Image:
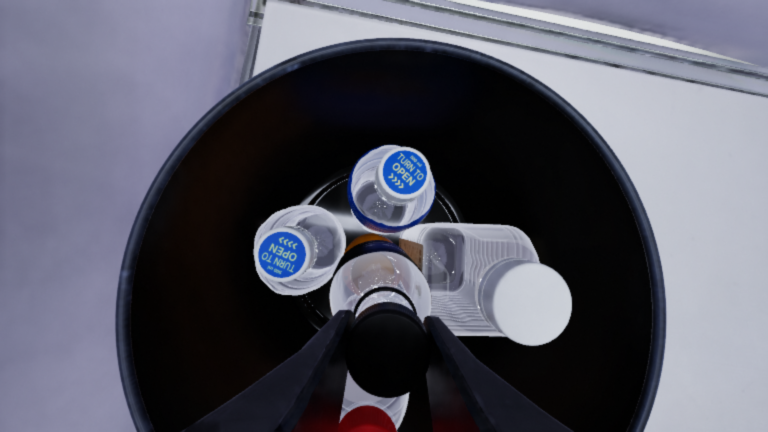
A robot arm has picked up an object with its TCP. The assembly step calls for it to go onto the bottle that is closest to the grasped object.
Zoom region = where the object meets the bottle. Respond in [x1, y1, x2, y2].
[330, 250, 470, 390]
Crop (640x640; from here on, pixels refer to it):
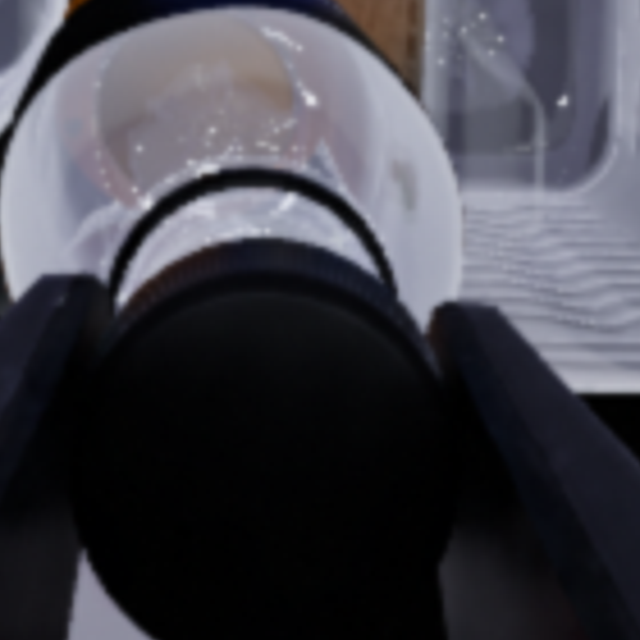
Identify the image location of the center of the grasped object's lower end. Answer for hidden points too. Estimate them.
(263, 421)
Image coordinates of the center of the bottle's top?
(258, 358)
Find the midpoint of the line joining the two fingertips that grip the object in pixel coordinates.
(267, 271)
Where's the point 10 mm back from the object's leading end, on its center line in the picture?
(264, 470)
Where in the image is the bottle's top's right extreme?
(386, 330)
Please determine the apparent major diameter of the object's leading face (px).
373
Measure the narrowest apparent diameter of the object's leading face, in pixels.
363
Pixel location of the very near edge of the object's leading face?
(229, 239)
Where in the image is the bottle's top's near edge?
(233, 227)
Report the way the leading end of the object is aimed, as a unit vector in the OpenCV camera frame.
[0.01, 0.06, 1.00]
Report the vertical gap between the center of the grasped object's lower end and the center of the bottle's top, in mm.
16
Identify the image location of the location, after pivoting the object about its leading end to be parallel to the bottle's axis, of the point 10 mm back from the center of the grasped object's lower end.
(273, 471)
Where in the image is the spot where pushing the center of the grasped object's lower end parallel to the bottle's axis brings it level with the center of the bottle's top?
(252, 357)
